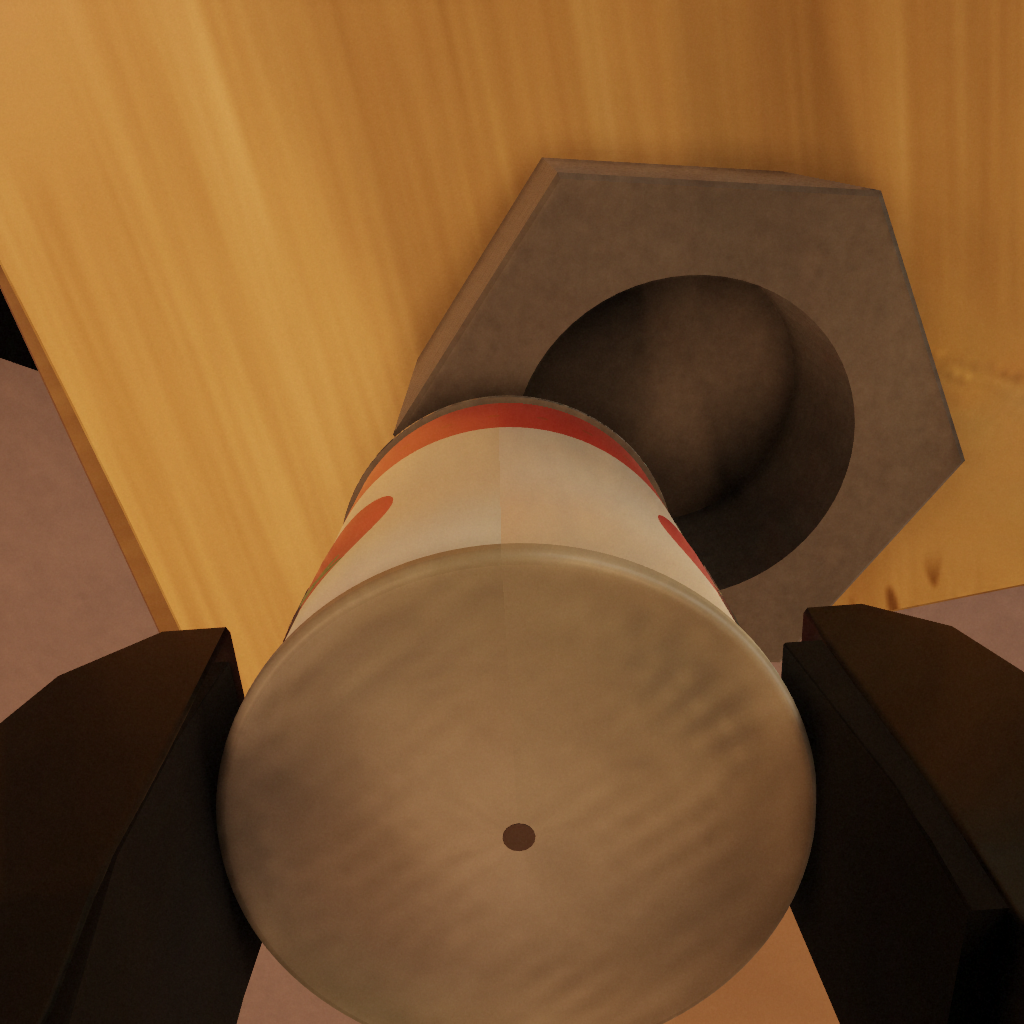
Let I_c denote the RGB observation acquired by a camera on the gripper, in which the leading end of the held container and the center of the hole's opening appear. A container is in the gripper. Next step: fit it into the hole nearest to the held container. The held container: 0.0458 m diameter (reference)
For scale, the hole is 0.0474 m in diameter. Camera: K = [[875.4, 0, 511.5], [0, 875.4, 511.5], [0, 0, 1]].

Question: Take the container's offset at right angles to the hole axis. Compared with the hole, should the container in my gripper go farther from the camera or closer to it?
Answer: It should go closer to the camera.
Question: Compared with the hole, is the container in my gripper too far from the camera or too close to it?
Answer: It's too far from the camera.
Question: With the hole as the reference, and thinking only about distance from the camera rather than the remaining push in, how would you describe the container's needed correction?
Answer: Closer to the camera
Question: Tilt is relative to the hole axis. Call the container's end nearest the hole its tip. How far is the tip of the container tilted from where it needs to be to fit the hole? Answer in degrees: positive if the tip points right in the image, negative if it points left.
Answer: -2°
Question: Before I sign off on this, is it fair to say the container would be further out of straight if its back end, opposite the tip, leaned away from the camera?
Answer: No
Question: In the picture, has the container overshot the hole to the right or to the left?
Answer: It has overshot to the left.
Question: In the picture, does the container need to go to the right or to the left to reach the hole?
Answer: It needs to go to the right.
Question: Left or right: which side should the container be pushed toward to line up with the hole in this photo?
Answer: right
